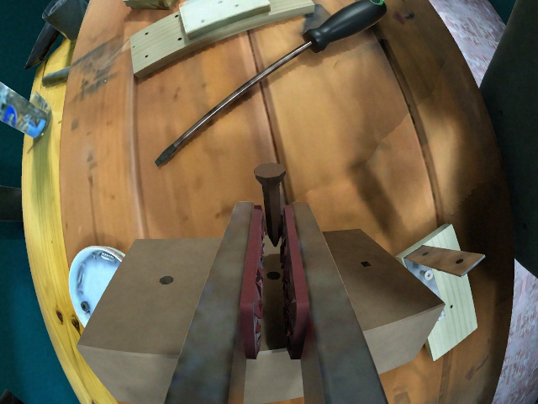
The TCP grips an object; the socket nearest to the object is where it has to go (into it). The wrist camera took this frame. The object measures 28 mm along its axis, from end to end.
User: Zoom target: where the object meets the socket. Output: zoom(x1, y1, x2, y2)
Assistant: zoom(200, 150, 360, 310)
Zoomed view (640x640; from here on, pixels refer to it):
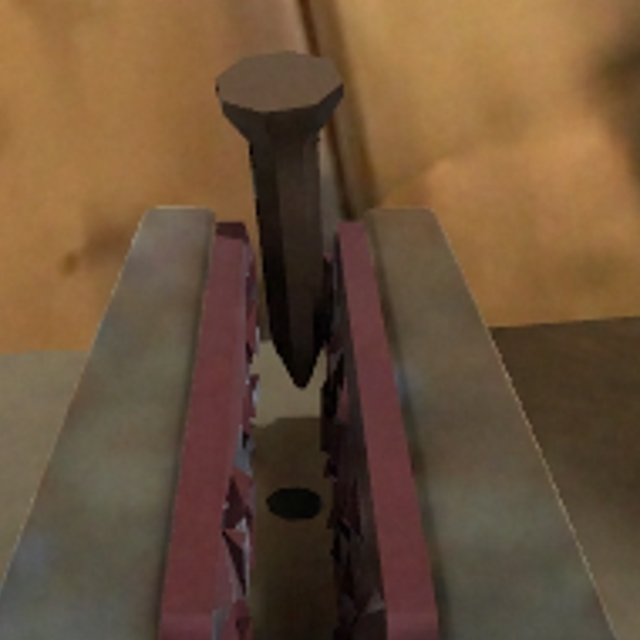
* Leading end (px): (301,385)
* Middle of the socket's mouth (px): (295,503)
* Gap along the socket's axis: 11.8 mm
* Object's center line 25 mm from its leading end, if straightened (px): (316,77)
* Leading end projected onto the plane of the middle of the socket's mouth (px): (295,503)
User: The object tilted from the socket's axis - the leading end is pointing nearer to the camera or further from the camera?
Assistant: Further
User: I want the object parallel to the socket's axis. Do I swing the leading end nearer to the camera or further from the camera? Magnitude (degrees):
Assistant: Nearer, 17°
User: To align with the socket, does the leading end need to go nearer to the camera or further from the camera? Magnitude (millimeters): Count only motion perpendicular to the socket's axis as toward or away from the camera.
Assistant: 0.0 mm
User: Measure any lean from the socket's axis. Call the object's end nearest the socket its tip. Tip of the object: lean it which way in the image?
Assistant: Left
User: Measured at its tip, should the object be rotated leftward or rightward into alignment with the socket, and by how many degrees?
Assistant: Leftward, 5°
